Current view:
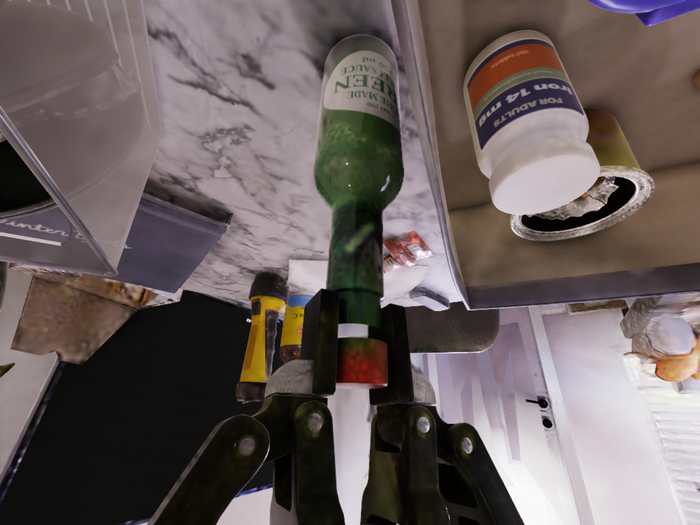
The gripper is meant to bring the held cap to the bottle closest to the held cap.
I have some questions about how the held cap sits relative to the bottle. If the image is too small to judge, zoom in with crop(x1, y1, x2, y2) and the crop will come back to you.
crop(290, 290, 410, 410)
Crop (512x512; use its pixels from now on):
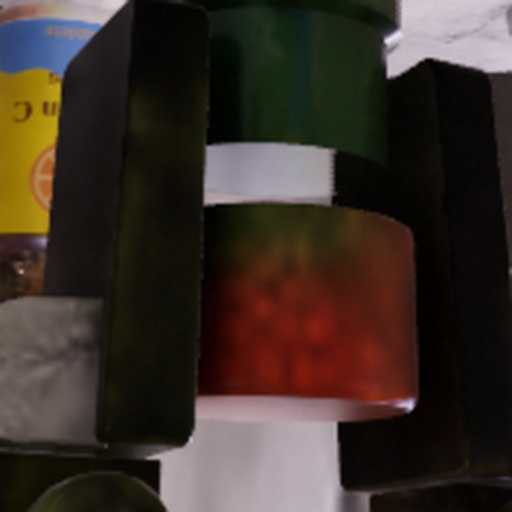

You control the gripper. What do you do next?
Tilt the held cap's rear end 2° away from the camera, pivoting on its leading end. Move the held cap 1.6 mm away from the camera. Then guide it straight on.

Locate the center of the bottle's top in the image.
[271, 173]

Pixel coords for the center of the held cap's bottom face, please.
[274, 233]

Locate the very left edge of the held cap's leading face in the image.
[135, 230]

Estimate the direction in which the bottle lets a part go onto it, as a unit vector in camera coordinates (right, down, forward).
[0.04, -0.90, 0.44]

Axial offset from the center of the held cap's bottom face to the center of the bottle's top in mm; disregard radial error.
6.0 mm

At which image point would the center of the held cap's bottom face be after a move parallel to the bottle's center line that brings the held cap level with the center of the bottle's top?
[275, 169]

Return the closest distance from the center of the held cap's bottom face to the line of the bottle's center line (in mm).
1.7 mm
